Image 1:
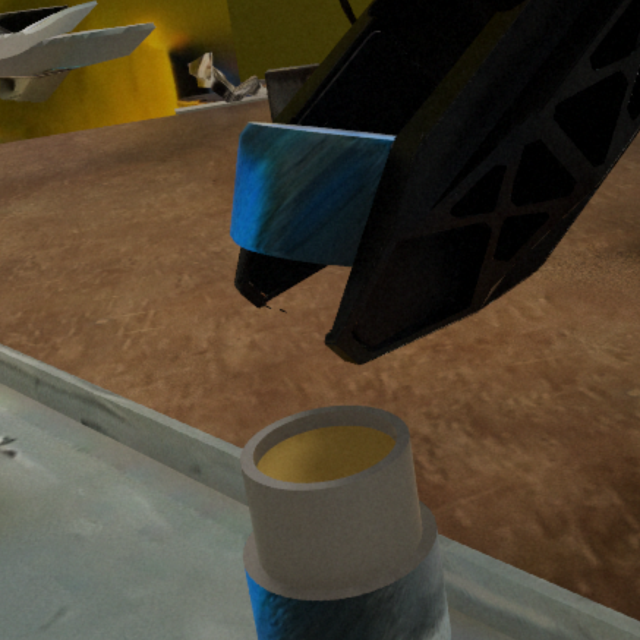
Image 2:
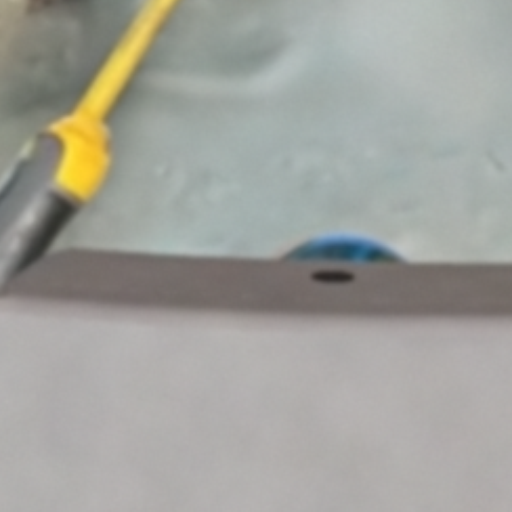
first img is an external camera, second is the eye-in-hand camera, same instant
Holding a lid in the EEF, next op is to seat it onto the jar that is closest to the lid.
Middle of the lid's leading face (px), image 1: (334, 249)
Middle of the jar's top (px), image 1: (325, 444)
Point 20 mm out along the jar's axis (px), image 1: (306, 326)
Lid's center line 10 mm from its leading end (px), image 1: (340, 187)
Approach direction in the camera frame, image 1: [0.13, 0.96, 0.26]
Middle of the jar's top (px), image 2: (317, 297)
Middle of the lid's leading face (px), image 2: (342, 326)
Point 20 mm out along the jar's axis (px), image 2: (314, 283)
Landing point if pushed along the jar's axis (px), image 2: (343, 341)
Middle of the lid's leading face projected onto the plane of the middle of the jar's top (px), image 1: (359, 414)
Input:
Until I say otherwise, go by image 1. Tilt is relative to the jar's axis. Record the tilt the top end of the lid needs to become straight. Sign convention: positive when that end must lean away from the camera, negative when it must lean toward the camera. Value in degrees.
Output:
-8°
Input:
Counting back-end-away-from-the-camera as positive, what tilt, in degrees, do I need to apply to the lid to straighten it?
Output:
-8 degrees
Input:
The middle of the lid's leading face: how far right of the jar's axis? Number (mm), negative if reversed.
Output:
+6.2
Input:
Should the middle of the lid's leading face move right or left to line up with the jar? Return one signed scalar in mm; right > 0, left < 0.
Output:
-6.2
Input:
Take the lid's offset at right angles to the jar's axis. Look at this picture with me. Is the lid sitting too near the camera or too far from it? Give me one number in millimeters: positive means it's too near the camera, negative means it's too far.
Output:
-8.6 mm
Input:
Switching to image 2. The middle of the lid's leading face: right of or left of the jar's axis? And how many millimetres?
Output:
Right, 5.3 mm
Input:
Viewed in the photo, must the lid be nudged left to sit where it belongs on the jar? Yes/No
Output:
Yes
